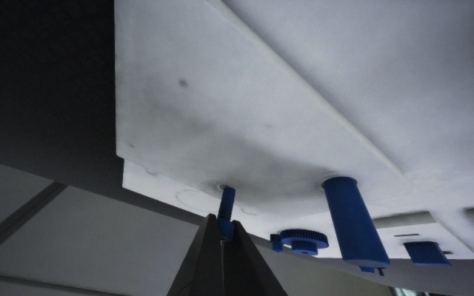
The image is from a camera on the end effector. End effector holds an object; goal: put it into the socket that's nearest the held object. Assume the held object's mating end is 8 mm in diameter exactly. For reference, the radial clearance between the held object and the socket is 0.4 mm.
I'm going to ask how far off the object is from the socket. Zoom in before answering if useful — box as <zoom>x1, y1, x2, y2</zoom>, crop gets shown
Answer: <zoom>180, 150, 280, 250</zoom>
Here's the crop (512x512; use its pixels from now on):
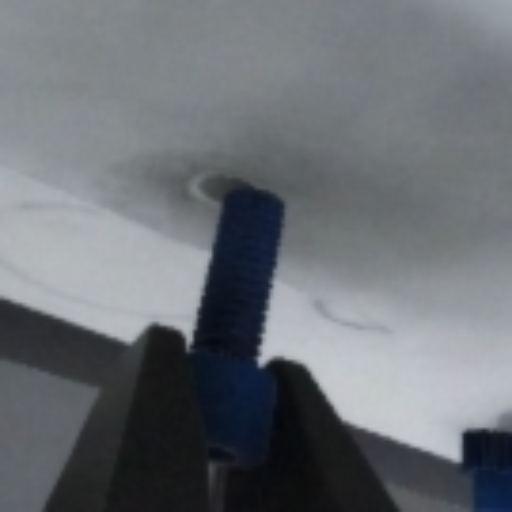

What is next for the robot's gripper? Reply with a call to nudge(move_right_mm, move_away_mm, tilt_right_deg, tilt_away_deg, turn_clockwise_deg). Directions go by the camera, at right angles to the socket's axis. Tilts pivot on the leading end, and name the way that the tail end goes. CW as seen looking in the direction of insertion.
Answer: nudge(-3.9, 13.0, 0, 0, 0)

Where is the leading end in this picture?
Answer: (255, 203)

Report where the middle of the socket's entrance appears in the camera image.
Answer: (228, 192)

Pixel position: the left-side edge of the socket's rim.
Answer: (199, 185)

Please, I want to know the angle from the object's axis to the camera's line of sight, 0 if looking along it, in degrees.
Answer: 64 deg

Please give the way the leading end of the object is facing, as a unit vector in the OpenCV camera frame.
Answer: [0.15, -0.73, 0.67]

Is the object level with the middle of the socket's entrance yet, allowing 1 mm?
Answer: no

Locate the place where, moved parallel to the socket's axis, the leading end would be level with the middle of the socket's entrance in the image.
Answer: (265, 154)
